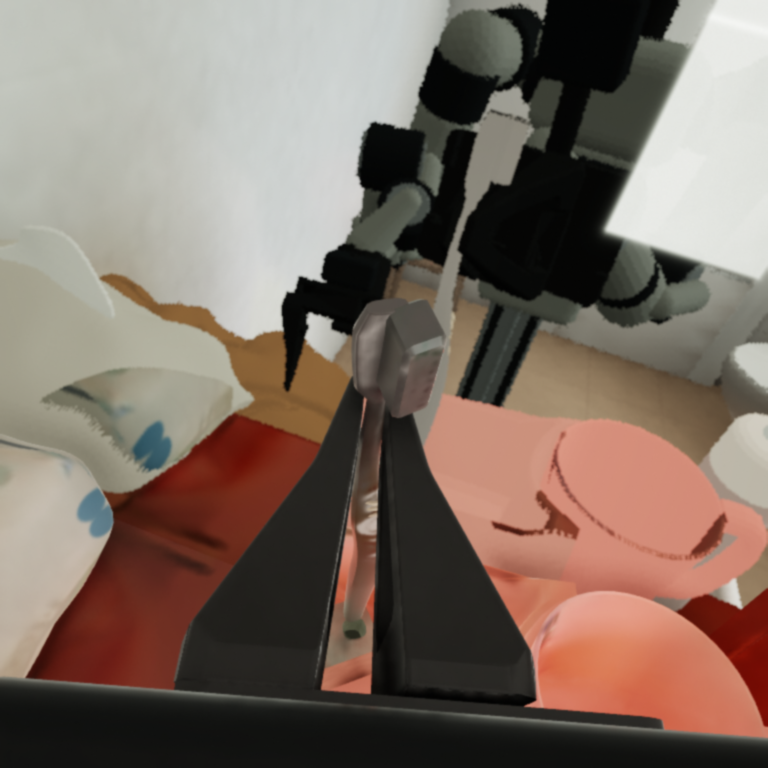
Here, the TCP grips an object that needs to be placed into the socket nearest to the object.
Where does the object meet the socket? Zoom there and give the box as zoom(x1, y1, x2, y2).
zoom(300, 550, 400, 650)
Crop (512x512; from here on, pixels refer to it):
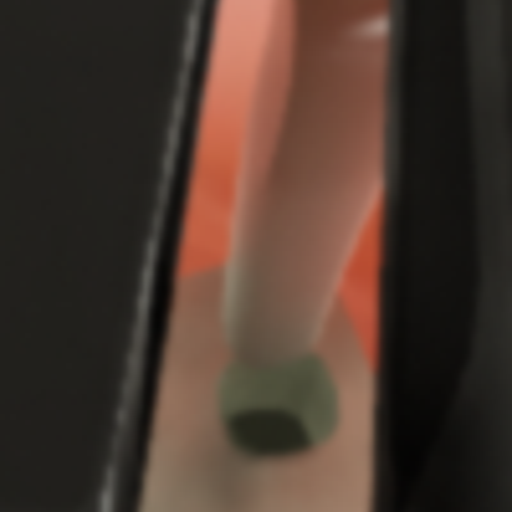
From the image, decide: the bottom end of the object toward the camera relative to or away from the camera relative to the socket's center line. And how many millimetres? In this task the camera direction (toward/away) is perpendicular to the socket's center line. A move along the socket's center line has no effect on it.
2.6 mm away
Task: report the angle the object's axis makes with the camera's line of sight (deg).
16.2
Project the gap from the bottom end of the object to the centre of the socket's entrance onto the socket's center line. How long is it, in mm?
6.9 mm
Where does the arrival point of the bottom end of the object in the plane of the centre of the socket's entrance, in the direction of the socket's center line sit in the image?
x=257, y=363
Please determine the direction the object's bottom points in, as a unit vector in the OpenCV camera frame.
[-0.09, 0.60, 0.79]
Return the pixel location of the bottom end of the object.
x=270, y=324
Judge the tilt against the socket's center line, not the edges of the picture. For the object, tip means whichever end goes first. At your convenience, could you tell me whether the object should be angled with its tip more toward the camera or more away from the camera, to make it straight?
Toward
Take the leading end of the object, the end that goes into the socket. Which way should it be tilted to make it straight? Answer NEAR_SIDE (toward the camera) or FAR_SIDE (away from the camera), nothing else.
NEAR_SIDE
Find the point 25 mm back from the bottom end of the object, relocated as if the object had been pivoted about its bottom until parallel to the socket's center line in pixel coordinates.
x=320, y=174
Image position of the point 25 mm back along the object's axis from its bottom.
x=286, y=231
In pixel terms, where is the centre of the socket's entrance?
x=278, y=401
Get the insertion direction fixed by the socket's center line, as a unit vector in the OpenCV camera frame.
[-0.19, 0.73, 0.65]
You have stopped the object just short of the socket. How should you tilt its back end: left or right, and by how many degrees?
Right, 2.3°
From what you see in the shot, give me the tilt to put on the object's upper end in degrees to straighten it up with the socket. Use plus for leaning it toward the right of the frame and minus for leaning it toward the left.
2.3°
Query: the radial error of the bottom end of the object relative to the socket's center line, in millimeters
3.8
